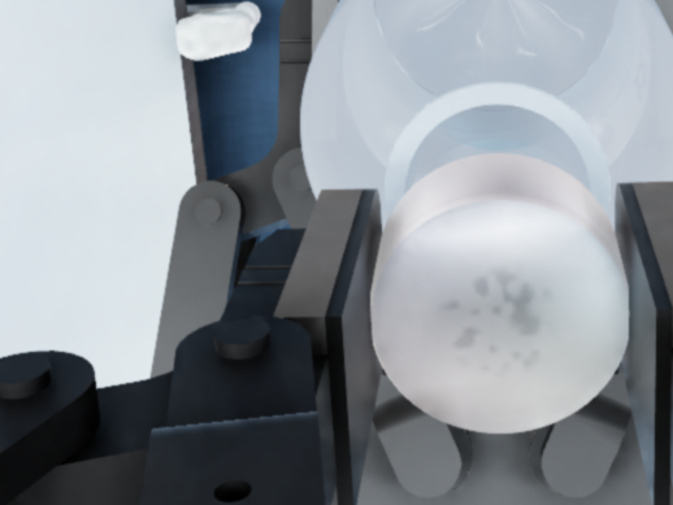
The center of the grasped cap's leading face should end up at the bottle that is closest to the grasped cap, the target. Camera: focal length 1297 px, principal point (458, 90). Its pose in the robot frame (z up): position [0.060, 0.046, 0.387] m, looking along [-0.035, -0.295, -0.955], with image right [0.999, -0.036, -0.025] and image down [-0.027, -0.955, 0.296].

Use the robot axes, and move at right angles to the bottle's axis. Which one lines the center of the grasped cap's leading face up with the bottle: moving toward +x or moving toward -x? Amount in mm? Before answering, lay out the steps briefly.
Move to the right ≈ -0.1 mm, along [1.00, -0.02, 0.00]
Move further from the camera ≈ -2.8 mm, along [-0.02, -1.00, 0.00]
x: -0.1 × 1.0 + -2.8 × -0.02 = 0.0 mm
Answer: 0.0 mm

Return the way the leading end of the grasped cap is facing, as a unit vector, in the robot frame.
[-0.01, -0.01, -1.00]

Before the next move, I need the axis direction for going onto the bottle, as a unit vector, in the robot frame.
[0.00, 0.00, -1.00]

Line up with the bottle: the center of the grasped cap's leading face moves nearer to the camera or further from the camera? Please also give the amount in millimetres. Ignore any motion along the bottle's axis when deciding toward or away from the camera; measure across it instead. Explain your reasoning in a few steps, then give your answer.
Leading end at (498, 266), bottle at (497, 191)
Gap along the axis ≈ 17.9 mm
Pushed straight on, it lands at (497, 211)
Its miss has a component of 19.2 px further from the camera
Scale that way ≈ 6.78 px/mm
Offset = 19.2 / 6.78 = 2.8 mm
Answer: Nearer, 2.8 mm

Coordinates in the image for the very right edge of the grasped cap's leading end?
(619, 265)

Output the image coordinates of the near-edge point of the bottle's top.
(496, 82)

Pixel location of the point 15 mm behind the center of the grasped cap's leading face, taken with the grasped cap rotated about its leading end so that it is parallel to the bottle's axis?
(498, 322)

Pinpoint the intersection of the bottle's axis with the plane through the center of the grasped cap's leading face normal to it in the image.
(497, 245)

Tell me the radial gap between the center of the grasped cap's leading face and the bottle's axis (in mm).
2.8 mm
